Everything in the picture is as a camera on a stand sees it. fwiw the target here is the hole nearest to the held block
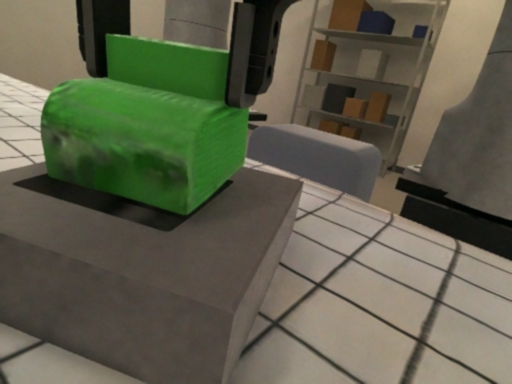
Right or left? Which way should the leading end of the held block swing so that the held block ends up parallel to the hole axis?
Left
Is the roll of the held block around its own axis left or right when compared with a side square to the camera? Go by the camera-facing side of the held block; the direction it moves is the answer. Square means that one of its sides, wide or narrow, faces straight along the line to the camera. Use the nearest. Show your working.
Across its leading end, its midline runs from (102, 156) to (222, 187)
Square to the camera, that would run from (83, 169) to (226, 172)
So it's rolled about 32° left
Answer: Left
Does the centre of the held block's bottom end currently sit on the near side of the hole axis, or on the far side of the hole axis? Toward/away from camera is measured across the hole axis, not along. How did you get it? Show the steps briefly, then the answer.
Leading end at (159, 170), hole at (140, 182)
Gap along the axis ≈ 4.6 mm
Pushed straight in, it lands at (158, 180)
Its miss has a component of 3.5 px to the far side
Scale that way ≈ 0.75 px/mm
Offset = 3.5 / 0.75 = 4.7 mm
Answer: Far side
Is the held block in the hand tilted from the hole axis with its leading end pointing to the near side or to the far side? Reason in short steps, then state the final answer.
If it were straight, the held block would be seen about 72° from end-on
It's seen about 67° from end-on
Its back end leans 72 - 67 = 5° to the near side, so its leading end points to the far side
Answer: Far side
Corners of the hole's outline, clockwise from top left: (8, 183), (123, 152), (235, 181), (170, 233)
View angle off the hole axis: 69°
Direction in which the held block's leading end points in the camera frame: [-0.13, 0.90, 0.42]
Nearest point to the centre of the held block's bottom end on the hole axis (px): (141, 172)
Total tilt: 5°
